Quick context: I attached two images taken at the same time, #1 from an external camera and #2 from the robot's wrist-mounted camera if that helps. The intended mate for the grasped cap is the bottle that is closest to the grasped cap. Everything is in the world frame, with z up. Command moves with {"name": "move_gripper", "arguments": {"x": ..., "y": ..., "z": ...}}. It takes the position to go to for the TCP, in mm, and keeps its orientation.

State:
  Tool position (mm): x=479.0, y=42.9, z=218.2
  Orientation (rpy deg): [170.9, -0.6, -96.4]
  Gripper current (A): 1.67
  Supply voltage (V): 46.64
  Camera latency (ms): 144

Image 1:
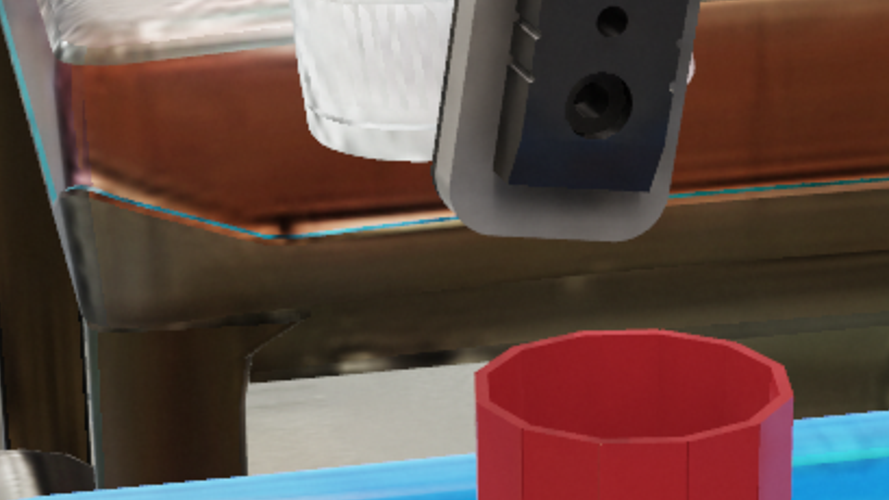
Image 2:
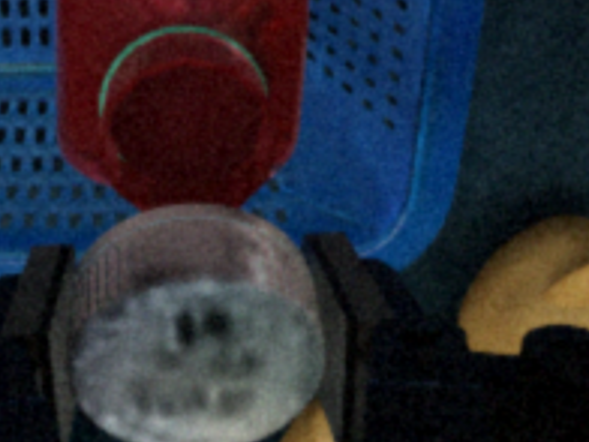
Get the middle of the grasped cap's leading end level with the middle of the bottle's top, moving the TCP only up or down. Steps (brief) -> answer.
Now at x=479.0, y=42.9, z=218.2
Move by x=0.0, y=0.0, z=-33.3
x: 479.0 + 0.0 = 479.0
y: 42.9 + 0.0 = 42.9
z: 218.2 - 33.3 = 184.9
Answer: {"name": "move_gripper", "arguments": {"x": 479.0, "y": 42.9, "z": 184.9}}
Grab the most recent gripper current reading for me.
1.67 A
